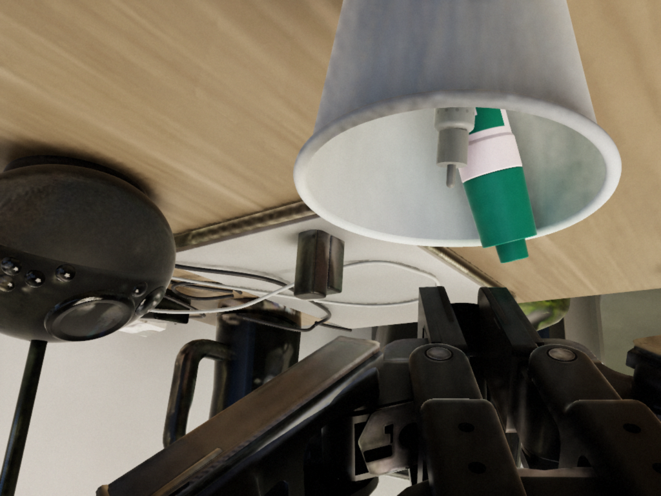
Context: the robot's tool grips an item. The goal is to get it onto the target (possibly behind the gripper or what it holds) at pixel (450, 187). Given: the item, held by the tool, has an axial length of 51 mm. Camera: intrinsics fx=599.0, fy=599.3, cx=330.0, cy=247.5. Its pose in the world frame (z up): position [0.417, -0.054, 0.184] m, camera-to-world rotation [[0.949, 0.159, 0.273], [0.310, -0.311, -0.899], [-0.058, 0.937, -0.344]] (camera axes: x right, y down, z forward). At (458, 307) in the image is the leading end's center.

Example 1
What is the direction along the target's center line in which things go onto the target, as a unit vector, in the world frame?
[0.00, 0.00, -1.00]

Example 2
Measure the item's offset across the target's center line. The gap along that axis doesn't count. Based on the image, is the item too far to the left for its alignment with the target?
No

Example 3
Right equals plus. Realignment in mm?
-1.8 mm

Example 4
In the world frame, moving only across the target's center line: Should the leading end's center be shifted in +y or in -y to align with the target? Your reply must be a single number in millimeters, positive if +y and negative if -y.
2.9

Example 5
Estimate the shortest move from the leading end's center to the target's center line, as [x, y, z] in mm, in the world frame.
[-3.7, 2.9, 0.0]

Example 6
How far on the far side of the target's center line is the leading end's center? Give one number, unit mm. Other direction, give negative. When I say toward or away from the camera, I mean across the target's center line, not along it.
4.3

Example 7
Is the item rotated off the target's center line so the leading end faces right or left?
left

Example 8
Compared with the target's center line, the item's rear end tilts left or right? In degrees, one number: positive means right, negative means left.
2

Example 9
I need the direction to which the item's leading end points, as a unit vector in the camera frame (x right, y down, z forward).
[0.01, -0.95, 0.31]

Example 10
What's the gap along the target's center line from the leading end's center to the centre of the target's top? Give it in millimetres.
35.0 mm

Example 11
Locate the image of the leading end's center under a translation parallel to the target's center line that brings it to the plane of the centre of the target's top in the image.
(457, 193)
